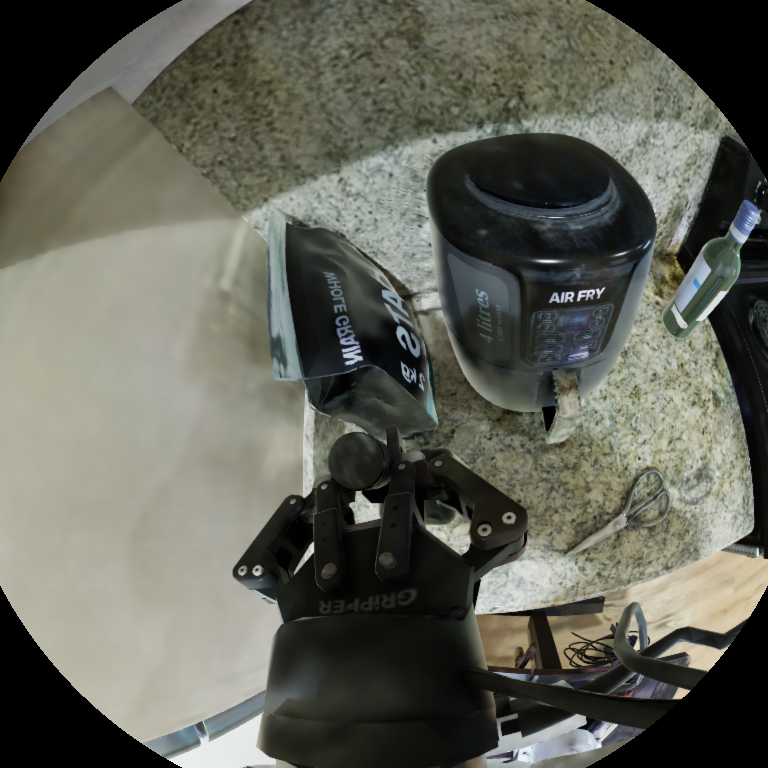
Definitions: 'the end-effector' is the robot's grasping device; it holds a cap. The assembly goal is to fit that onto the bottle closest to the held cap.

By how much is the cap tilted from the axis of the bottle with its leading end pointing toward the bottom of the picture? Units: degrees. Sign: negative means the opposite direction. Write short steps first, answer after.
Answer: Leading end at (371, 464)
30 mm back along its center line: (358, 461)
If it were straight, that would be at (349, 459)
The difference has a component of 1.0 px toward the bottom of the picture
At about 1.88 px/mm, that's 1.0 / 1.88 = 0.5 mm
Its back end leans asin(0.5 / 30) = 1° that way, so its leading end points toward the top of the picture
Answer: -1
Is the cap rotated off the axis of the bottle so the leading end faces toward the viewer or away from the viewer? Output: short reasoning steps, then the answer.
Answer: Leading end at (371, 464)
30 mm back along its center line: (358, 461)
If it were straight, that would be at (349, 459)
The difference has a component of 9.1 px toward the viewer
At about 1.69 px/mm, that's 9.1 / 1.69 = 5.4 mm
Its back end leans asin(5.4 / 30) = 10° that way, so its leading end points away from the viewer
Answer: away
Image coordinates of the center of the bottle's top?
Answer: (377, 485)
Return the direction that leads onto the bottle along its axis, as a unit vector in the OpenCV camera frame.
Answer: [0.36, 0.33, 0.87]
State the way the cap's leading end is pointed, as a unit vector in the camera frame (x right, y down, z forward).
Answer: [0.19, 0.31, 0.93]
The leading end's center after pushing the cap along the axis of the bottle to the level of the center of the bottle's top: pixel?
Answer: (381, 466)
